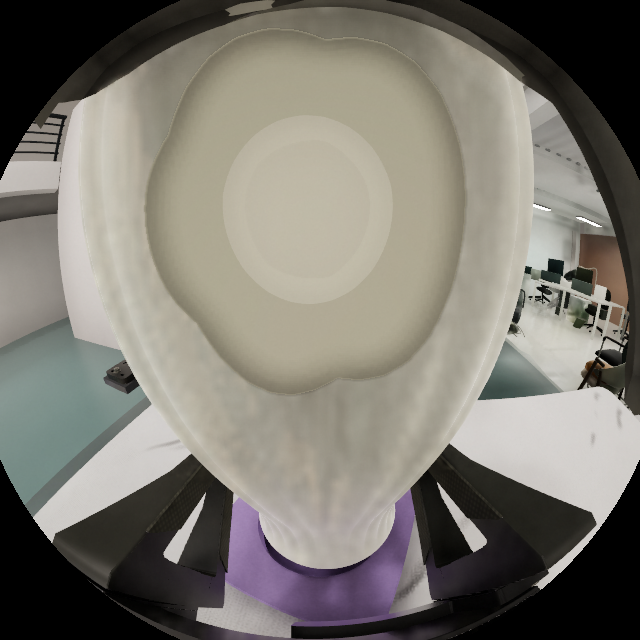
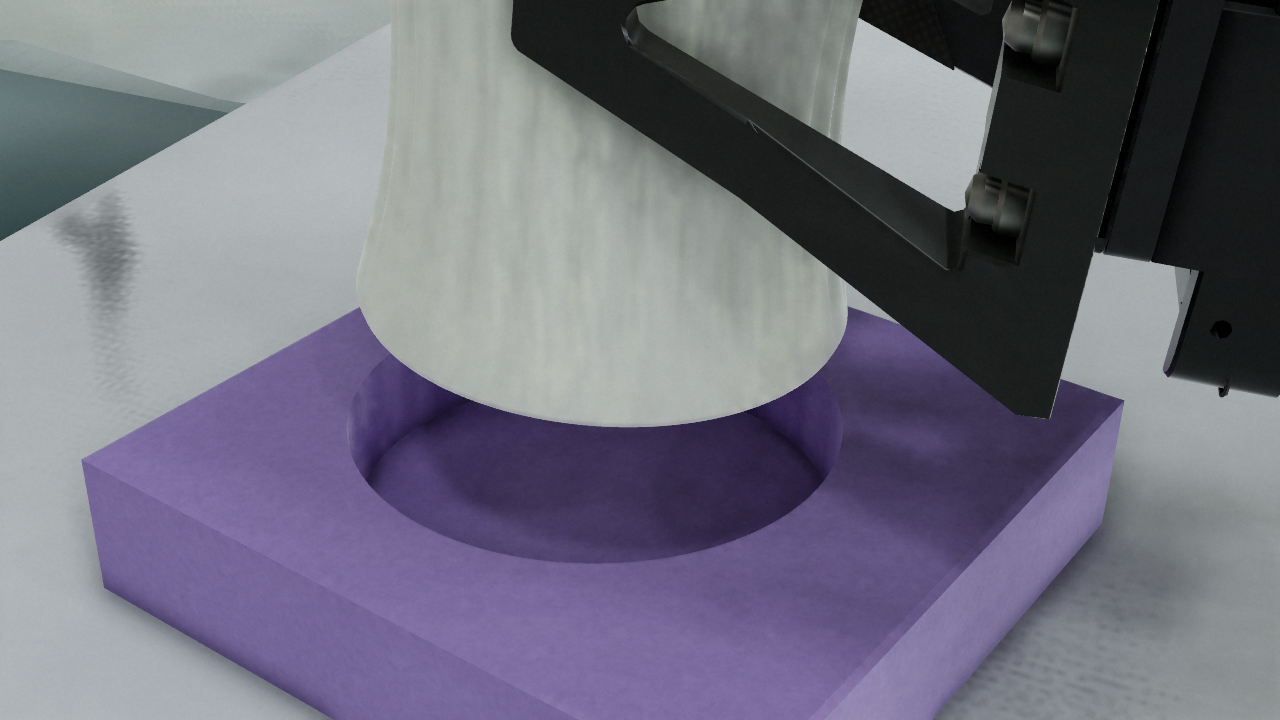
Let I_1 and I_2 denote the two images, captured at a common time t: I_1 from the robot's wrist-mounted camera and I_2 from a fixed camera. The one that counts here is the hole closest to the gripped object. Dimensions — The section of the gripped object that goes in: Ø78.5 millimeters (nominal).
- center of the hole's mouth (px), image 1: (320, 520)
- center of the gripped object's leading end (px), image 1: (326, 507)
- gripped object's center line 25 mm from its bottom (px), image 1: (325, 490)
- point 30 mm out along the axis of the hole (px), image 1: (318, 500)
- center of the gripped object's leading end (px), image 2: (602, 293)
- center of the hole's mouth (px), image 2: (595, 413)
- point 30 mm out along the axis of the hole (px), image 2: (595, 251)
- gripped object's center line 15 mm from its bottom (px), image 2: (609, 210)
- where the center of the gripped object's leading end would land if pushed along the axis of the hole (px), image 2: (602, 399)
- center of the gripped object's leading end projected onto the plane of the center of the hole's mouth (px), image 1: (327, 520)

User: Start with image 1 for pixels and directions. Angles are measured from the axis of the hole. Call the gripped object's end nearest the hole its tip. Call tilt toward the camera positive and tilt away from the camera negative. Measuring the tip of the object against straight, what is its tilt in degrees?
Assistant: -4°

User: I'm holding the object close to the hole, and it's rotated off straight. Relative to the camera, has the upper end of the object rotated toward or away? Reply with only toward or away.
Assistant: toward

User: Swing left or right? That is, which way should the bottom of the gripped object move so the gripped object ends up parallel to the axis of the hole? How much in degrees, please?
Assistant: left, 1°
